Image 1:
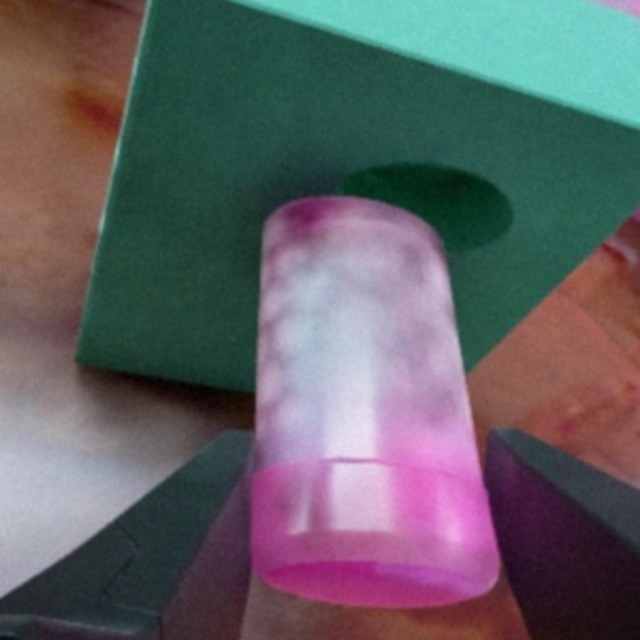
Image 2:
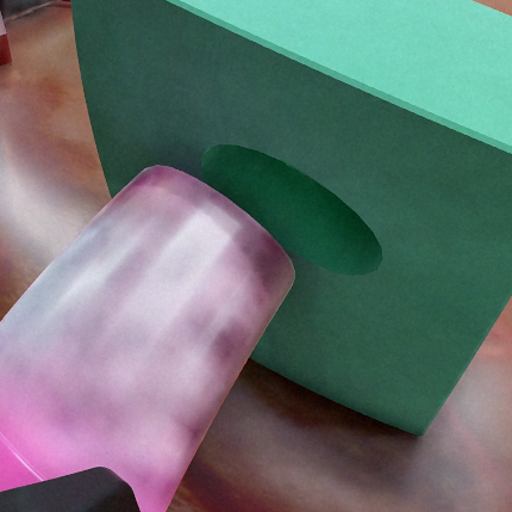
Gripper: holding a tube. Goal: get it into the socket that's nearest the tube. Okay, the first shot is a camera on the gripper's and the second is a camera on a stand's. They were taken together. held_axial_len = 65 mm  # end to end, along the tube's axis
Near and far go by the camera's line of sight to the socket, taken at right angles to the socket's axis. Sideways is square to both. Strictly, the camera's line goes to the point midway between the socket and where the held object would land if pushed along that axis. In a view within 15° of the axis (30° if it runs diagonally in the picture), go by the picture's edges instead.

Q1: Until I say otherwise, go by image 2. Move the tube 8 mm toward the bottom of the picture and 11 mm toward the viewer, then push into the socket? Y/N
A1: Yes. It's already straight, so go ahead.
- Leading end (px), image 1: (357, 233)
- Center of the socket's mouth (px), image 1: (427, 207)
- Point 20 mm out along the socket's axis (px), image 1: (441, 290)
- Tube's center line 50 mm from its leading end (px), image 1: (374, 489)
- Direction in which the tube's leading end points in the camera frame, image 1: [0.01, -0.82, 0.57]
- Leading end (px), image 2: (213, 220)
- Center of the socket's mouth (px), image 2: (283, 209)
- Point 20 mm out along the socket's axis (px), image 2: (214, 299)
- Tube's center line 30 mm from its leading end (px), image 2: (108, 354)
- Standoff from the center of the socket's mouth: 5 mm
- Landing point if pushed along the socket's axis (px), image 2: (229, 202)
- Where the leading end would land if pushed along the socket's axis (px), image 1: (356, 214)

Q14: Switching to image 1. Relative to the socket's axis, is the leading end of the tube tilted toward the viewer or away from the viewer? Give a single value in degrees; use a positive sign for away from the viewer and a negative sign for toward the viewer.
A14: -2
